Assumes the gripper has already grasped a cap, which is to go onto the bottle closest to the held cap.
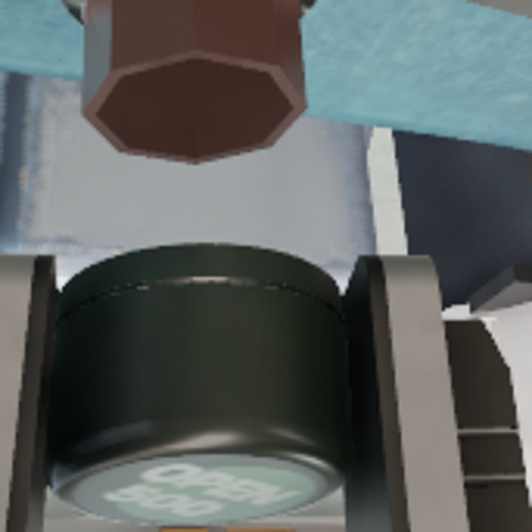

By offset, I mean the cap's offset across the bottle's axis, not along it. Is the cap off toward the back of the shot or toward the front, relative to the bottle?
Toward the back

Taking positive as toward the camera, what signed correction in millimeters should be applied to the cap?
+5.3 mm

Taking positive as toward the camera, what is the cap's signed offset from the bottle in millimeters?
-5.3 mm
